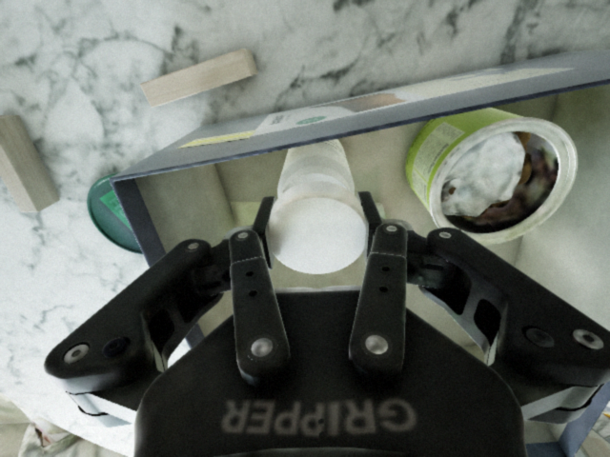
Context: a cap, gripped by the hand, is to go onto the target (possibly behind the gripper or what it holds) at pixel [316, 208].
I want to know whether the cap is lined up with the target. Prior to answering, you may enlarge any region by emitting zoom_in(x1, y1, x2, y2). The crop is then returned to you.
zoom_in(230, 160, 370, 300)
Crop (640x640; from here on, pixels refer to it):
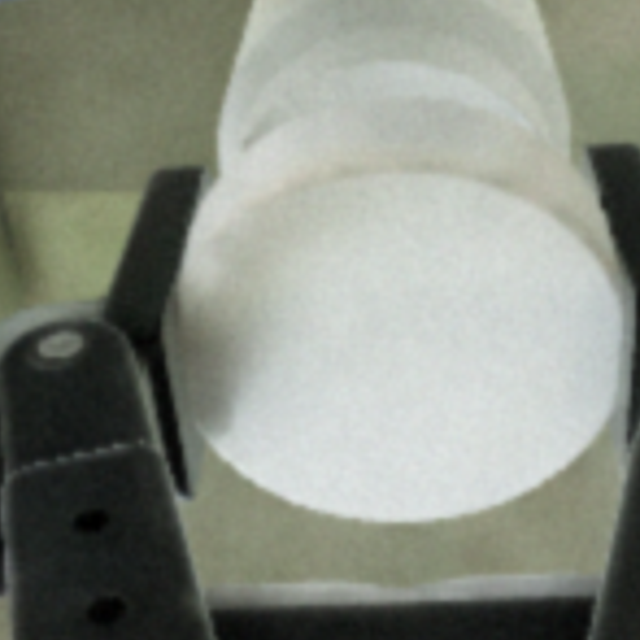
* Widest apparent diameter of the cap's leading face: 430 px
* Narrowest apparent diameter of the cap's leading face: 348 px
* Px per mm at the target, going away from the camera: 7.5
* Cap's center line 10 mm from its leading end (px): (400, 345)
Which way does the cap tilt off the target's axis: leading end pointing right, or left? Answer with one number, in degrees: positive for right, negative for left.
-1
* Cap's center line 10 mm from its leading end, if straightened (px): (398, 337)
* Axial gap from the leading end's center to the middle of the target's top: 17 mm
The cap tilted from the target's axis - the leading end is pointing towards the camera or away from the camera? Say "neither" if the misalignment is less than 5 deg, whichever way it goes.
Towards
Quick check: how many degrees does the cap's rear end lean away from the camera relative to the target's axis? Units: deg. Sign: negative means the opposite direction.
6
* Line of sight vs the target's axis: 27 deg
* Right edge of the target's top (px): (565, 220)
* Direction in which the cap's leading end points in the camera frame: [0.01, -0.60, 0.80]
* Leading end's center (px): (398, 287)
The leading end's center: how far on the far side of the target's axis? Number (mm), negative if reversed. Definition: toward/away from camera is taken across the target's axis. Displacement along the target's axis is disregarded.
-1
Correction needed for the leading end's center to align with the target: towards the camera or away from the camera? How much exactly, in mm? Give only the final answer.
1 mm away
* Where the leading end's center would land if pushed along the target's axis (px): (397, 217)
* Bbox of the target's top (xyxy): [225, 59, 565, 364]
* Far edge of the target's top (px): (395, 364)
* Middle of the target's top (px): (394, 222)
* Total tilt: 6 deg
